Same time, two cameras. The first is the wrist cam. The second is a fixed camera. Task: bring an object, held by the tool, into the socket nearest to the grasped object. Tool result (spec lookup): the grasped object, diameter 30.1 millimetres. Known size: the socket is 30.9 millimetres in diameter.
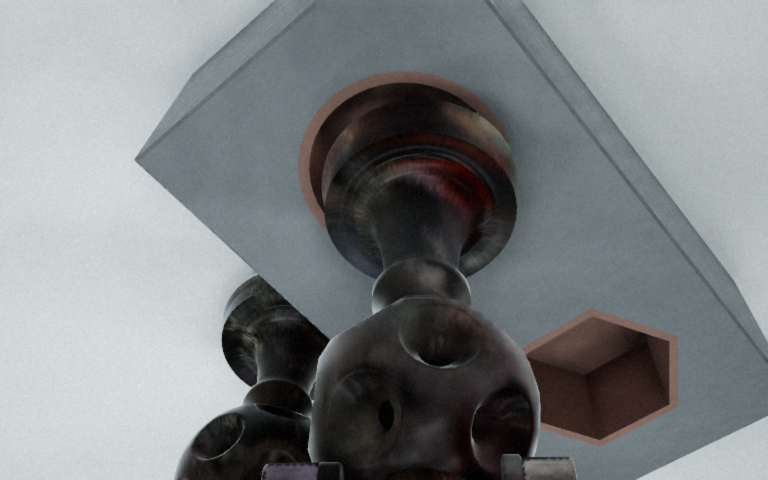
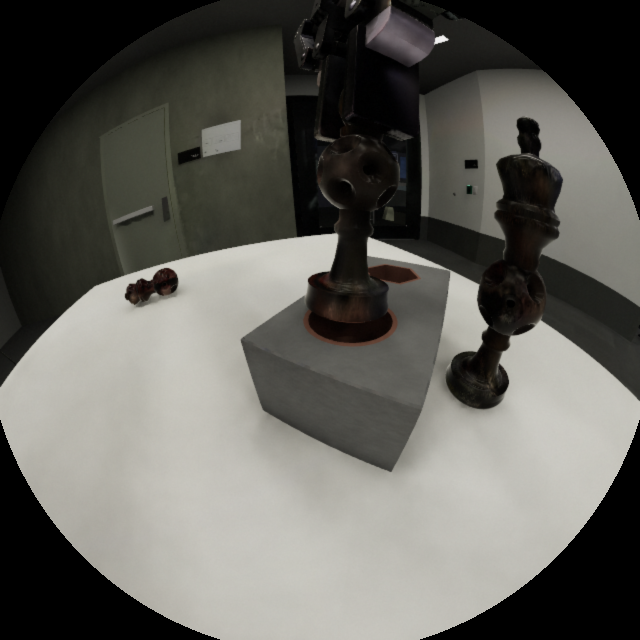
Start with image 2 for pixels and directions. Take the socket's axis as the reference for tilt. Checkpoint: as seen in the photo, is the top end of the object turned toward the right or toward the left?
right
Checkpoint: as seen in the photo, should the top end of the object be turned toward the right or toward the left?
left
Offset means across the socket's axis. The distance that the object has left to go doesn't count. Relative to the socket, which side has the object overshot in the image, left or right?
Left
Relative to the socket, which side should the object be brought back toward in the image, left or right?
Right
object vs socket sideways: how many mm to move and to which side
1.7 mm, right
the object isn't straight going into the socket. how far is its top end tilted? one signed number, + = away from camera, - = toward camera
+4°
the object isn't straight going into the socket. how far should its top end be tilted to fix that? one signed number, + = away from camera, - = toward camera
-4°
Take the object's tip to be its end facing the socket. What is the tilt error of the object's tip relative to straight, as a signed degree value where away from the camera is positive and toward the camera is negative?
-4°
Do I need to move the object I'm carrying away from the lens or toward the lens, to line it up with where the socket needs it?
I need to move it toward the lens.
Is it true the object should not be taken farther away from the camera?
Yes
